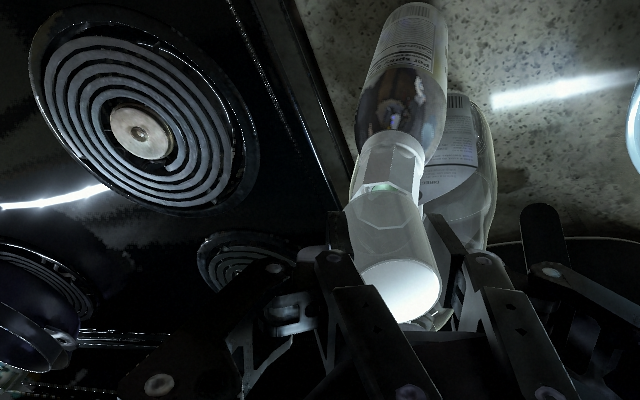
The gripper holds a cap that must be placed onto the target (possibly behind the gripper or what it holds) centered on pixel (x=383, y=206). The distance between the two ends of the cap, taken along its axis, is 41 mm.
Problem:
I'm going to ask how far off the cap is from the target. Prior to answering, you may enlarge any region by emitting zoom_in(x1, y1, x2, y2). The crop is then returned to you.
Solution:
zoom_in(290, 140, 470, 320)
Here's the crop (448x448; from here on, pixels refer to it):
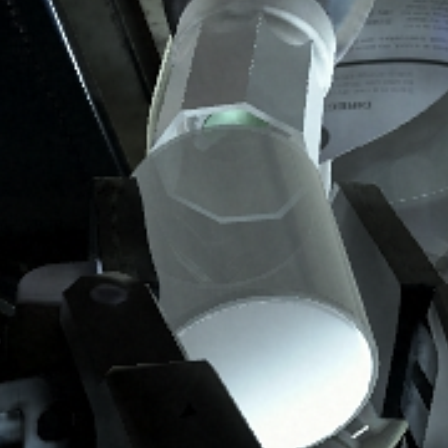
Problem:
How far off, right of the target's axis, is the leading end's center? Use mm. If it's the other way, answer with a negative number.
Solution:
-0.3
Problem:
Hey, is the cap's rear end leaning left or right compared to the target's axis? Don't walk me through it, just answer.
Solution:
Right
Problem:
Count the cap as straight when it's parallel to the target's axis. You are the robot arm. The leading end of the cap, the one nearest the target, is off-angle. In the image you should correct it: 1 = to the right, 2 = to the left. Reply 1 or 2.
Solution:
1
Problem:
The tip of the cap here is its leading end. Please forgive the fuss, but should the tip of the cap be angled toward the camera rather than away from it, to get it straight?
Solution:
Yes
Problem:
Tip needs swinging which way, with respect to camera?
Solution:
Toward the camera.
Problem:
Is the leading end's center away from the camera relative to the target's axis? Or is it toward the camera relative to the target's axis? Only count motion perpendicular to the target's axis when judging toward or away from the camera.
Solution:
Away
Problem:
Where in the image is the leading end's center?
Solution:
(222, 210)
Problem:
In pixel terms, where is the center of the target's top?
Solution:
(232, 165)
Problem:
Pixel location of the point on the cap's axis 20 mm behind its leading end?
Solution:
(239, 286)
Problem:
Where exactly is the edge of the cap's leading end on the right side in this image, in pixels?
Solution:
(322, 215)
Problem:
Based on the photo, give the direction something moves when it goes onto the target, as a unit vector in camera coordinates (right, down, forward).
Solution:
[0.23, -0.66, 0.72]
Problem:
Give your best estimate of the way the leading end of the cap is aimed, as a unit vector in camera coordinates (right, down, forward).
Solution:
[-0.02, -0.55, 0.84]
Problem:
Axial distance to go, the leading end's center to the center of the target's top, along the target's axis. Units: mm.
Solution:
10.0 mm
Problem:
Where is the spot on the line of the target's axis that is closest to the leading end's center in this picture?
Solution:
(225, 204)
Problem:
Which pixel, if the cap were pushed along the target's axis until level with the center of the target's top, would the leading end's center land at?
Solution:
(228, 172)
